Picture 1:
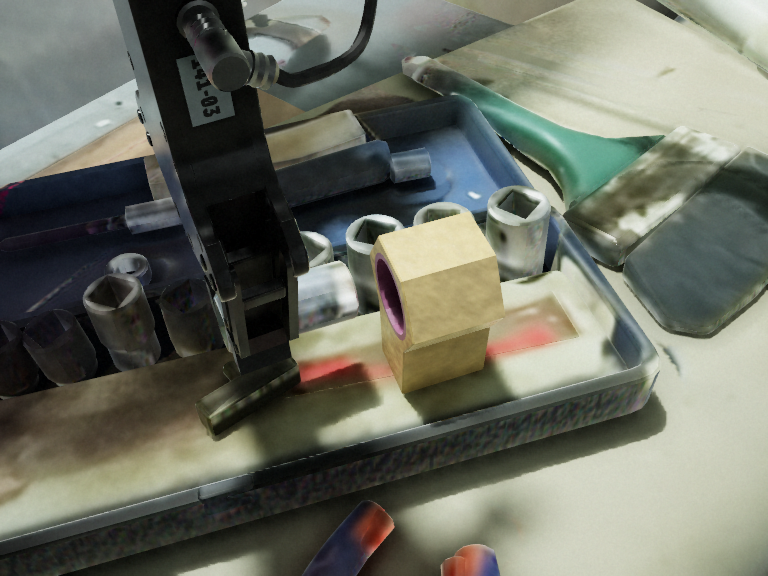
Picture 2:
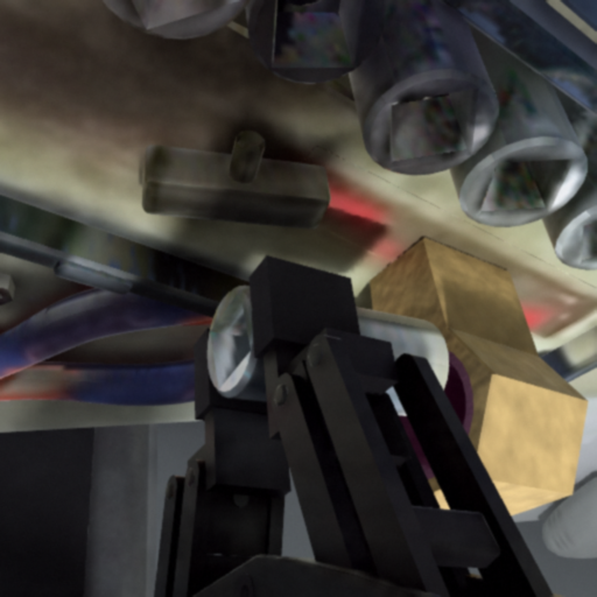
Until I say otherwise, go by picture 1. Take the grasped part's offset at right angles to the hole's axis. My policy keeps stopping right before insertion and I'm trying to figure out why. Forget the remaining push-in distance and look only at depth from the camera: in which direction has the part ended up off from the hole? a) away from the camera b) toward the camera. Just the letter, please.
a
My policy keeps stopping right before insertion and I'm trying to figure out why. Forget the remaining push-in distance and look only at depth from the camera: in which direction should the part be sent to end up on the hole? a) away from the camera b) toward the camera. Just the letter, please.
b
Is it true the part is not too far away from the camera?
No
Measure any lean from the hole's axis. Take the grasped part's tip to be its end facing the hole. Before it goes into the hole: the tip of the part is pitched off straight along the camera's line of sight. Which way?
Away from the lens
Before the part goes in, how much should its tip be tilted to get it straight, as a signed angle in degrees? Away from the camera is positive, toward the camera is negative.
-5°
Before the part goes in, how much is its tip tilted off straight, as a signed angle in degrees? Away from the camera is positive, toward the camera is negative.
+5°
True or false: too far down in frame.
False
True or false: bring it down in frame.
True
